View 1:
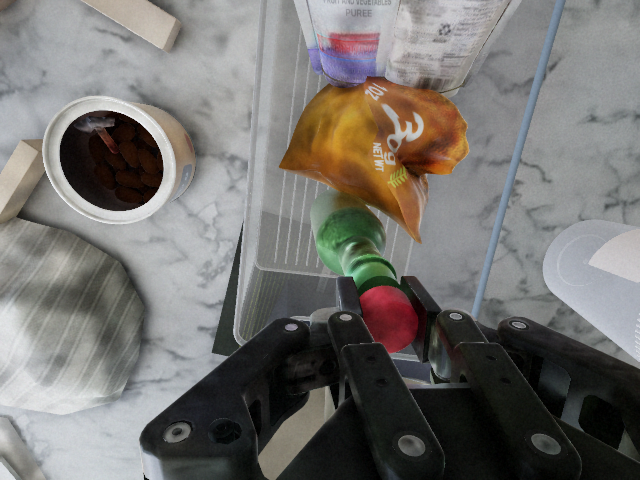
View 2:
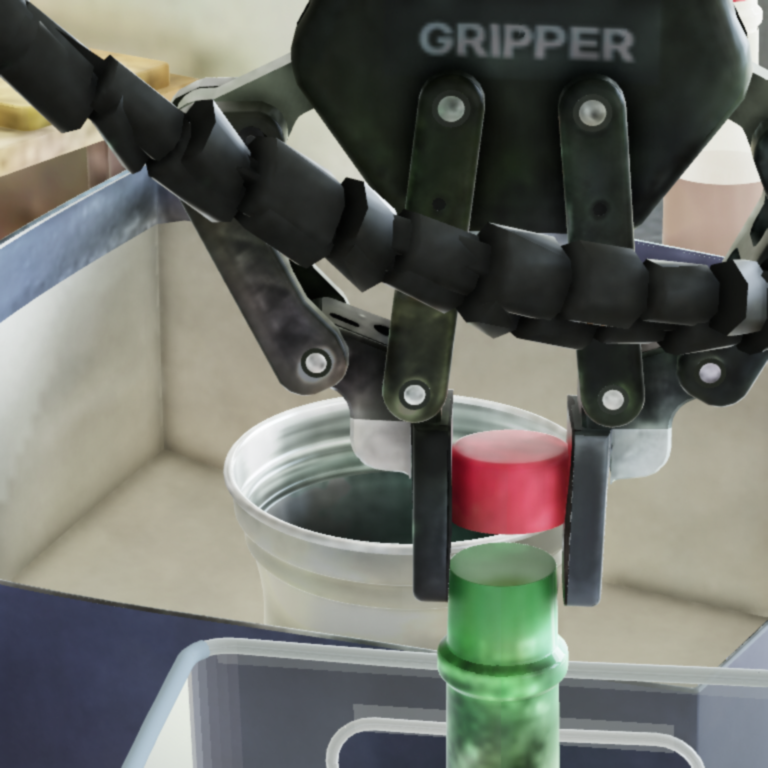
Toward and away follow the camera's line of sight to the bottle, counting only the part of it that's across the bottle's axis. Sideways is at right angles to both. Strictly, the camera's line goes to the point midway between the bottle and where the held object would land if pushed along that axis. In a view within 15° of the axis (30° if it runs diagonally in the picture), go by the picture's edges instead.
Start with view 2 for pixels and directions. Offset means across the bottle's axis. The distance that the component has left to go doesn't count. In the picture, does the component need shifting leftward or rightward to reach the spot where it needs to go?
It needs shifting leftward.

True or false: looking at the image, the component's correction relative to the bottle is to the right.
False

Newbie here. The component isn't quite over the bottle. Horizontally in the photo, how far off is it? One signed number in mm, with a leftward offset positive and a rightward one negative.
-1 mm

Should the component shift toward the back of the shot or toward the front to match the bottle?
Toward the front

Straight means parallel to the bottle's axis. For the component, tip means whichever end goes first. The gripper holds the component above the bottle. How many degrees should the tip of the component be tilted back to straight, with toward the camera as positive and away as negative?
-4°

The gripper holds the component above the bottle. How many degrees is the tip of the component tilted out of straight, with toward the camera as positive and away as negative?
+4°

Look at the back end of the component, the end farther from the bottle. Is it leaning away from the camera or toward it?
Away
